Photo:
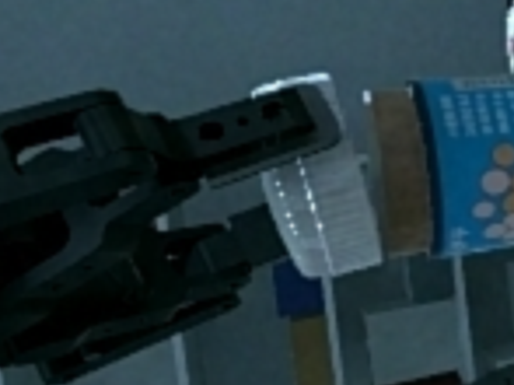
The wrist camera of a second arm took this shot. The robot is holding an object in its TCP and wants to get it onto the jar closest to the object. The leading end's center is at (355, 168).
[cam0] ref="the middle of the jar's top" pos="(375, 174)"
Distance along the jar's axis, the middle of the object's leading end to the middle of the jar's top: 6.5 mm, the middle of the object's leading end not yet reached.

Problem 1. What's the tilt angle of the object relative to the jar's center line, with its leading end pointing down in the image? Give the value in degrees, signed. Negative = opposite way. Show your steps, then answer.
Leading end at (355, 168)
20 mm back along its center line: (290, 183)
If it were straight, that would be at (288, 175)
The difference has a component of 7.6 px down in the image
At about 2.89 px/mm, that's 7.6 / 2.89 = 2.6 mm
Its tail end leans asin(2.6 / 20) = 7° that way, so its leading end points up in the image
Final answer: -7
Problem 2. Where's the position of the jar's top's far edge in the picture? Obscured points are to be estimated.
(370, 174)
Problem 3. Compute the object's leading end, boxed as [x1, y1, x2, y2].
[328, 72, 382, 261]
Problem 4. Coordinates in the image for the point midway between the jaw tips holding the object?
(340, 161)
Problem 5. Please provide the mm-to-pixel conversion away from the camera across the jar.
0.2
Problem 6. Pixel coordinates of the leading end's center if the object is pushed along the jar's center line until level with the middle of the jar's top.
(375, 166)
